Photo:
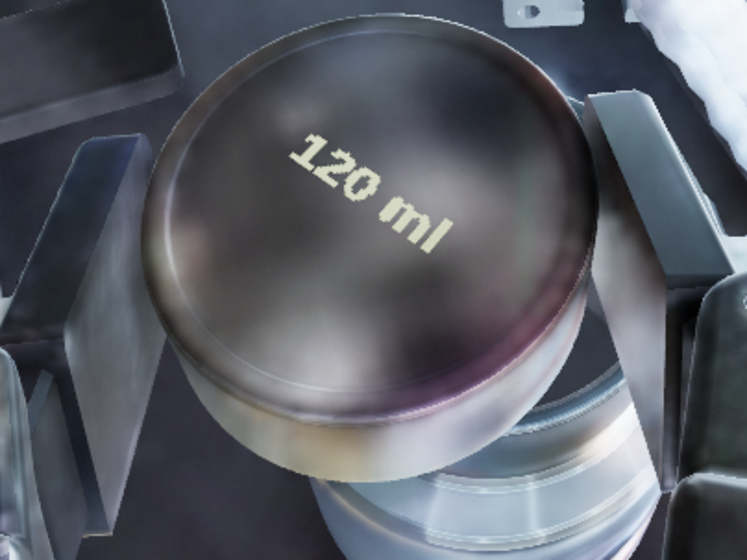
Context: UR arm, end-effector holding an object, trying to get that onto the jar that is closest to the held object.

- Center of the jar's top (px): [492, 237]
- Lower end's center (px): [379, 265]
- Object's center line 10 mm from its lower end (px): [373, 221]
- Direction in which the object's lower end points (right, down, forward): [0.05, 0.64, 0.77]
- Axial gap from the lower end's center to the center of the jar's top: 0.3 cm
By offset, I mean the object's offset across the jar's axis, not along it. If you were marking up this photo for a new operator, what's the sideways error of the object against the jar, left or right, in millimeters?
Left, 13 mm
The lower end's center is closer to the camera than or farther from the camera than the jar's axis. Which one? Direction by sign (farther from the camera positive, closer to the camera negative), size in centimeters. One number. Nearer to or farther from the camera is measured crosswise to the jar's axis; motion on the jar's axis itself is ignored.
-0.5
